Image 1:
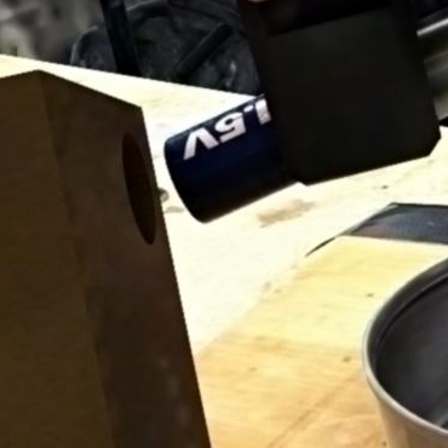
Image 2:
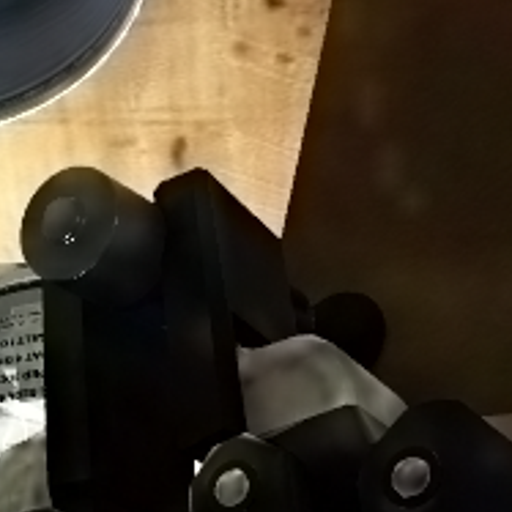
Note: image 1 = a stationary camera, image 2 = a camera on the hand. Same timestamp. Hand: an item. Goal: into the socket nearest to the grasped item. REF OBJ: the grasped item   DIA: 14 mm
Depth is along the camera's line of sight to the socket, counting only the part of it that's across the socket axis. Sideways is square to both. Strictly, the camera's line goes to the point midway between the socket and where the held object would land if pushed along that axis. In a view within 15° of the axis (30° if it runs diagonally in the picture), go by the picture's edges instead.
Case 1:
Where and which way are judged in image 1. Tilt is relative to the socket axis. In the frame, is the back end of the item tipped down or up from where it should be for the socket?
up
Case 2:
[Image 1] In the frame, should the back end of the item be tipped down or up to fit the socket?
down
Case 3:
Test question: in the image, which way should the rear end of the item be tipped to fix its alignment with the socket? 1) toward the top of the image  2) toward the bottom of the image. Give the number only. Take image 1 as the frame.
2
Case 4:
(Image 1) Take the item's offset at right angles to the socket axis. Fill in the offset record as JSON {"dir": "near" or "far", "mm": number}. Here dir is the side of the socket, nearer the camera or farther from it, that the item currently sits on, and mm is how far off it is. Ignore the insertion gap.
{"dir": "far", "mm": 7.3}
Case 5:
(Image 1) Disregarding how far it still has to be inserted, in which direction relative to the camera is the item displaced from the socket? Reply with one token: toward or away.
away
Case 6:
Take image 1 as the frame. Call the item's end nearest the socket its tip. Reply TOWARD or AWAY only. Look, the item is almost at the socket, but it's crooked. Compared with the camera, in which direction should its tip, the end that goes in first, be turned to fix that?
TOWARD
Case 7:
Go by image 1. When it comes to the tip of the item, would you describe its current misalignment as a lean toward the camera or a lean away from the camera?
Away
